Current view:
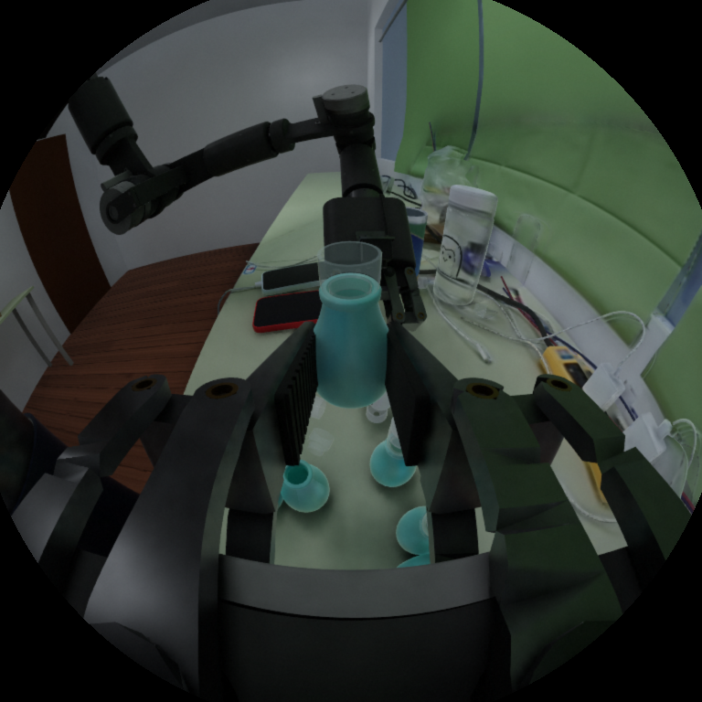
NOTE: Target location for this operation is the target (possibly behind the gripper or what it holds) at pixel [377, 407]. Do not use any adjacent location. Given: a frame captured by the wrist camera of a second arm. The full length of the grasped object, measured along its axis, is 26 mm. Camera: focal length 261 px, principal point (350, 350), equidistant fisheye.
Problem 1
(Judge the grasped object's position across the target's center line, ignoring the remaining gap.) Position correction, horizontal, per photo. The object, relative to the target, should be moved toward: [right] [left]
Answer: Left
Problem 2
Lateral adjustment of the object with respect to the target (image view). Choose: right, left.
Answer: Left
